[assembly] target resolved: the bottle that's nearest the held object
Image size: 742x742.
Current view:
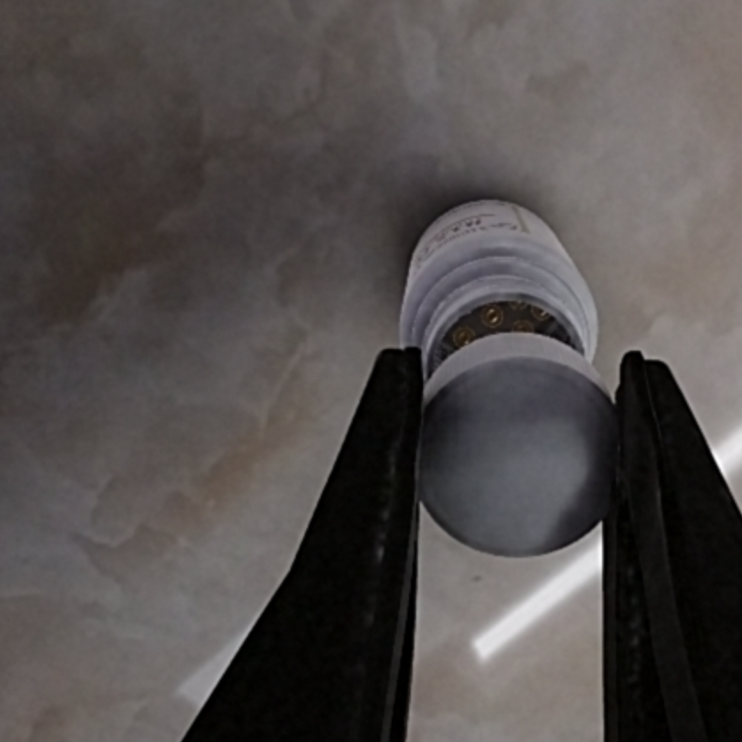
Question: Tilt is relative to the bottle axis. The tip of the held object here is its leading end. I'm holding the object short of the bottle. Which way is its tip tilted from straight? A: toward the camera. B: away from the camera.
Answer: B
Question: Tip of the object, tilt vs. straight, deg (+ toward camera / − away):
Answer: -5°
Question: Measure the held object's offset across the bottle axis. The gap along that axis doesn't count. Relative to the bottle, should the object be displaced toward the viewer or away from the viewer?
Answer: Toward the viewer
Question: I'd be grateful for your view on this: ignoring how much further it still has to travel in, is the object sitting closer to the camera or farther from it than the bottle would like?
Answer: farther
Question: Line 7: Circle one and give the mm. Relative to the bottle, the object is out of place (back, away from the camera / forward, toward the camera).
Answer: Back, away from the camera, 6.0 mm
